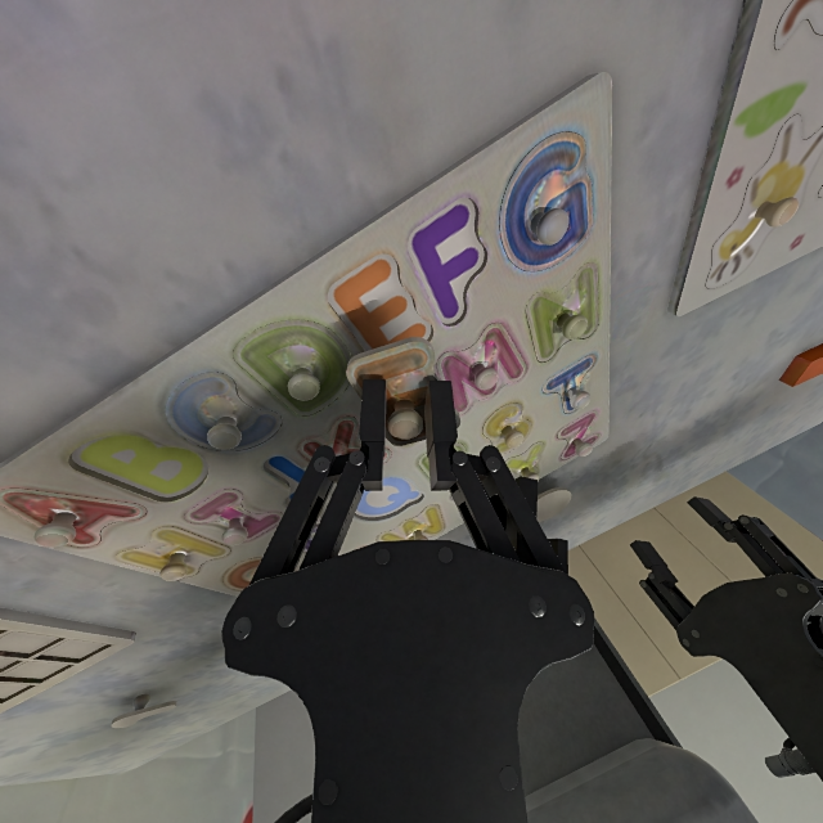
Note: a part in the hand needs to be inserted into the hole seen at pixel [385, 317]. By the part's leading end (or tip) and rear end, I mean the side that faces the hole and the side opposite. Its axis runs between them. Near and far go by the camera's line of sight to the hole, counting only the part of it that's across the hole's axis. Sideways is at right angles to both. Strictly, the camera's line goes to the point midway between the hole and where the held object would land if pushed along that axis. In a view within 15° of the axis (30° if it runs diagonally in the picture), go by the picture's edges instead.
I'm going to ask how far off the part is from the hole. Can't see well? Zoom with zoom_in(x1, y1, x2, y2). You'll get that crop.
zoom_in(240, 170, 540, 470)
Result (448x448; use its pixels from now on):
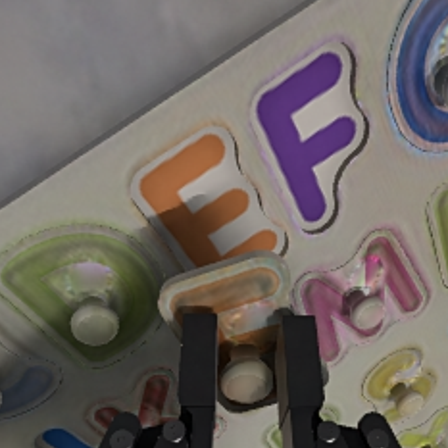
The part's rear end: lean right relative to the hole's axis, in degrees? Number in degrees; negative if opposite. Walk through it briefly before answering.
Leading end at [249, 337]
10 mm back along its center line: [251, 365]
If it were straight, that would be at [263, 362]
The difference has a component of 11.4 px left
At about 4.31 px/mm, that's 11.4 / 4.31 = 2.6 mm
Its rear end leans asin(2.6 / 10) = 15° that way, so its leading end points right
Answer: -15
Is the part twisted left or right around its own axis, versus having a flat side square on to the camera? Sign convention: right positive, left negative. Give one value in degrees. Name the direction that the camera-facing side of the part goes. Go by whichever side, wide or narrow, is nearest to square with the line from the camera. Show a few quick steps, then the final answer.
Across its leading end, its midline runs from [193, 355] to [309, 318]
Square to the camera, that would run from [188, 341] to [311, 333]
So it's rolled about 18° left
Answer: -18
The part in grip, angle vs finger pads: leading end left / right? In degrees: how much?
0°
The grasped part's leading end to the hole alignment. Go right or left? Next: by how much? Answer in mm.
Right, 7.8 mm
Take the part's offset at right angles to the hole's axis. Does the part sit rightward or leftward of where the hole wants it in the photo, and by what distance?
Leftward, 7.8 mm
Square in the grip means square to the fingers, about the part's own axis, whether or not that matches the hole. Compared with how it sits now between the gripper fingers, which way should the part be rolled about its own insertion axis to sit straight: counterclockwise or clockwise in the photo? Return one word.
clockwise
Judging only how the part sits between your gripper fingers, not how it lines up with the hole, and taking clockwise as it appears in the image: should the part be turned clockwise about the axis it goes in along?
Yes
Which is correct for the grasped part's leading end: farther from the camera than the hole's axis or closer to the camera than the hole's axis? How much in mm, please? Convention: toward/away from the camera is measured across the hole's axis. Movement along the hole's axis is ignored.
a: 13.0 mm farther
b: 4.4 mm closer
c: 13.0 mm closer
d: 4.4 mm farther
a
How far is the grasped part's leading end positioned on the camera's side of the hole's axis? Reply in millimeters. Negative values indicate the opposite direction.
-13.0
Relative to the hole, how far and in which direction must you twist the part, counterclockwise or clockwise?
Twist it 8° counterclockwise.
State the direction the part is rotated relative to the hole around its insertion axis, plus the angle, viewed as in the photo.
clockwise, 8°
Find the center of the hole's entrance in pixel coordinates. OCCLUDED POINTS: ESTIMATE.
[216, 220]
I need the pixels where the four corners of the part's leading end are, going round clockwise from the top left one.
[148, 285], [279, 238], [332, 379], [228, 409]
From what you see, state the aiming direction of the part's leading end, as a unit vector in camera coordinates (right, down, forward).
[-0.05, -0.69, 0.73]
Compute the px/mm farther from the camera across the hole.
3.3
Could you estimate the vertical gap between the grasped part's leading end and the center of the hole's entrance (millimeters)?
35.6 mm
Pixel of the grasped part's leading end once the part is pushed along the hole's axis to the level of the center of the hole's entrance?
[213, 269]
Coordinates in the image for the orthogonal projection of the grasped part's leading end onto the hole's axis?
[256, 283]
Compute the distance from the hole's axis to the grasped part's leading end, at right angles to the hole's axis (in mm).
15.2 mm
